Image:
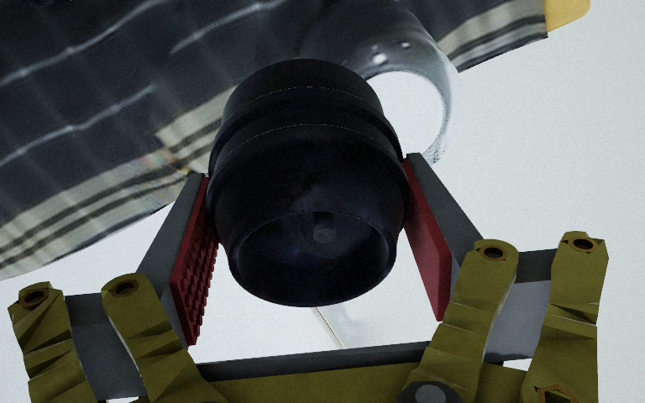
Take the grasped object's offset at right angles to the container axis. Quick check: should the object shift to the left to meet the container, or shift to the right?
It should shift to the right.
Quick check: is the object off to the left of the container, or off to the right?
It's off to the left.
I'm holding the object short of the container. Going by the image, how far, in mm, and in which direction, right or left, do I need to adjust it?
37.5 mm, right
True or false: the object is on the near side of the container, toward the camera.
True
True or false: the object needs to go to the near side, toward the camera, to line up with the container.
False
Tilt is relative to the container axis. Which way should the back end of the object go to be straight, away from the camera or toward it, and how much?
Toward the camera, 13 degrees.
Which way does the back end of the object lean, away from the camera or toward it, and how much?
Away from the camera, 13 degrees.
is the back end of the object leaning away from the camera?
yes
